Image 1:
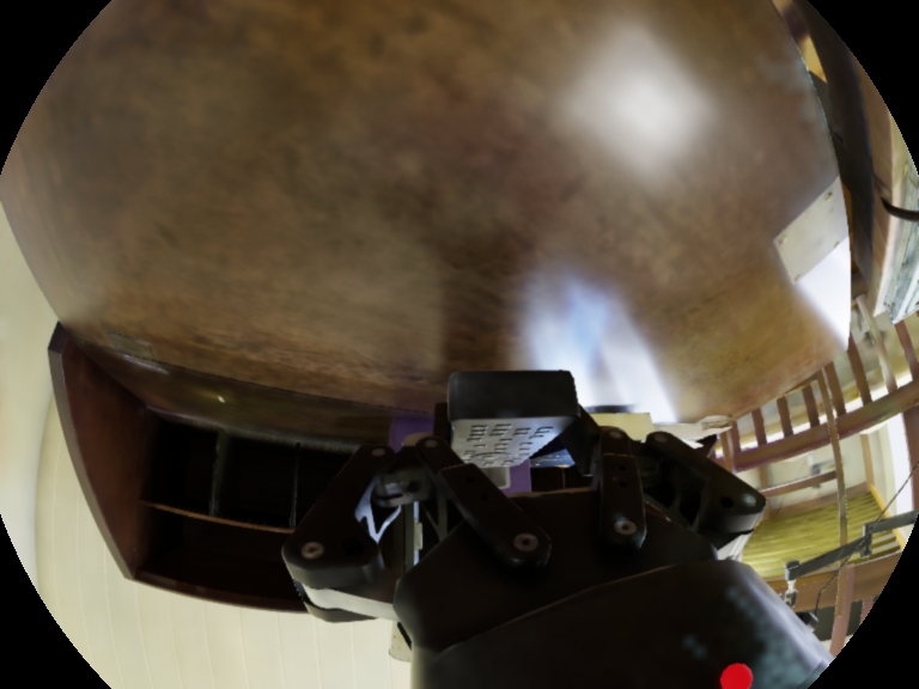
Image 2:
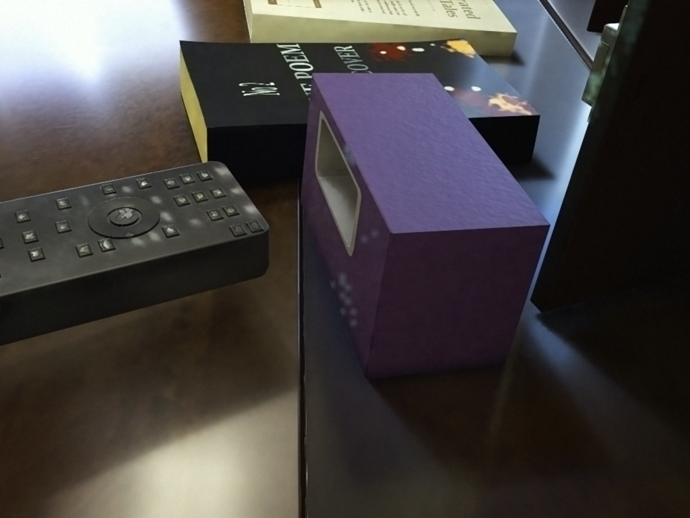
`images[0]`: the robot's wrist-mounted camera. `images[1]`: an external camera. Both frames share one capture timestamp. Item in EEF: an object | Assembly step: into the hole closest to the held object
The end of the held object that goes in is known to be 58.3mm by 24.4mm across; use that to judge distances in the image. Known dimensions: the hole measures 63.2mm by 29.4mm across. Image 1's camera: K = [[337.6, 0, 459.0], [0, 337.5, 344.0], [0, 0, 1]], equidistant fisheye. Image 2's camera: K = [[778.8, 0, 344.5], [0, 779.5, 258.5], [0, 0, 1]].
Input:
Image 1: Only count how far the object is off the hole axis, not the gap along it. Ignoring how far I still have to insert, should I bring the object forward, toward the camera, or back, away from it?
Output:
I should bring it back.
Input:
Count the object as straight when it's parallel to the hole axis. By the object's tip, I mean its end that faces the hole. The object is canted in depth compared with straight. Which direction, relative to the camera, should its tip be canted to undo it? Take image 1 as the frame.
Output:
Toward the camera
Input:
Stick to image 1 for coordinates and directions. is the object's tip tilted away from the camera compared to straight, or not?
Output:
yes
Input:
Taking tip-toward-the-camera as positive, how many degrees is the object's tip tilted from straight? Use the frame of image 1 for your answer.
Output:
-12 degrees
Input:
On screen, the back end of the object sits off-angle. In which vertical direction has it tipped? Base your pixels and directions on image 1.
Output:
Up
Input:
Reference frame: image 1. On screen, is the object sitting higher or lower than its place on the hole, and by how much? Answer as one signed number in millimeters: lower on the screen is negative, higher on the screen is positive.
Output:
+12 mm
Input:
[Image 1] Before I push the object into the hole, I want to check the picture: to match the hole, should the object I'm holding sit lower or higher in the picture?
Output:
lower
